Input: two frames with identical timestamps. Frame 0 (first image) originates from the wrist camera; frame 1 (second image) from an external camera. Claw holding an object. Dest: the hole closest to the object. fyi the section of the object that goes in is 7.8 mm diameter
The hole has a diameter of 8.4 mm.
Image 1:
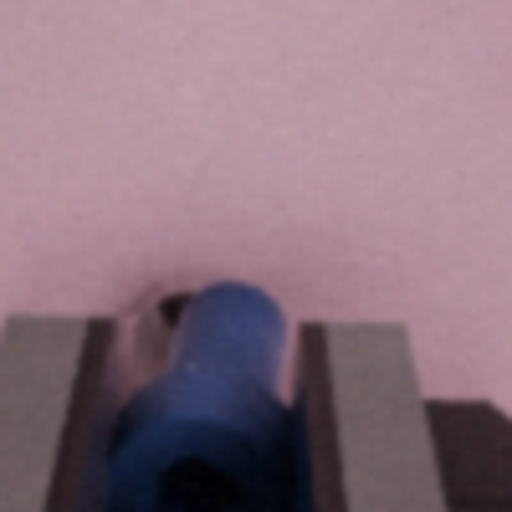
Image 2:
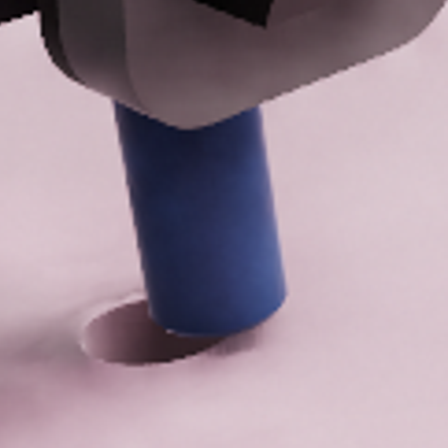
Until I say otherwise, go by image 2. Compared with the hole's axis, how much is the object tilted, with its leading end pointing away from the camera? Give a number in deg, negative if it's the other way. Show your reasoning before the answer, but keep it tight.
If it were straight, the object would be seen about 65° from end-on
It's seen about 63° from end-on
Its back end leans 65 - 63 = 2° nearer to the camera, so its leading end points further from the camera
Final answer: +2

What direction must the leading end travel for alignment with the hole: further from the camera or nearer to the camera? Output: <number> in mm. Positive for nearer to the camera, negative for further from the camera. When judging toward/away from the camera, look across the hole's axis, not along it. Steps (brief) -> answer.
Image 2: leading end at (219, 307), hole at (156, 327)
Image 1: leading end at (233, 330), hole at (190, 351)
Let g be the gap along the axis, d the offset away from image 2's camera, and s the offset to the right in image 2
s ≈ 3.6 mm
In image 2 it looks 0.6 mm out along the axis: 0.9 g + 0.43 d - 0.01 s = 0.6
In image 1 it looks 2.5 mm across the axis (right is positive): -0.92 d + 0.4 s = 2.5
Solving: g = 1.3 mm, d = -1.2 mm
Final answer: -1.2

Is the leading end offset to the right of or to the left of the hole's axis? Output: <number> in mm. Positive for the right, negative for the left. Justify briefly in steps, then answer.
Leading end at (219, 307), hole at (156, 327)
Gap along the axis ≈ 1.2 mm
Pushed straight in, it lands at (221, 327)
Its miss has a component of 65.2 px to the right
Scale that way ≈ 17.94 px/mm
Offset = 65.2 / 17.94 = 3.6 mm
Final answer: +3.6

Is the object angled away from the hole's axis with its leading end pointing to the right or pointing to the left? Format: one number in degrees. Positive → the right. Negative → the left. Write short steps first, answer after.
Leading end at (219, 307)
10 mm back along its center line: (192, 142)
If it were straight, that would be at (197, 139)
The difference has a component of 5.5 px to the left
At about 18.72 px/mm, that's 5.5 / 18.72 = 0.3 mm
Its back end leans asin(0.3 / 10) = 2° that way, so its leading end points to the right
Final answer: +2
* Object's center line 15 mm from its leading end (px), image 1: (213, 425)
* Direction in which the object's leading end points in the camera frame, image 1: [0.07, -0.27, 0.96]
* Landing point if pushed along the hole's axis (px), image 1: (234, 324)

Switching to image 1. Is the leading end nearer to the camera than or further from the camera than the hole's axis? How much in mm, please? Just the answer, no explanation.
2.8 mm nearer

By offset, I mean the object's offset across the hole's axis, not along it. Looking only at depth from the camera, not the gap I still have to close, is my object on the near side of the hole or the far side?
It's on the near side.
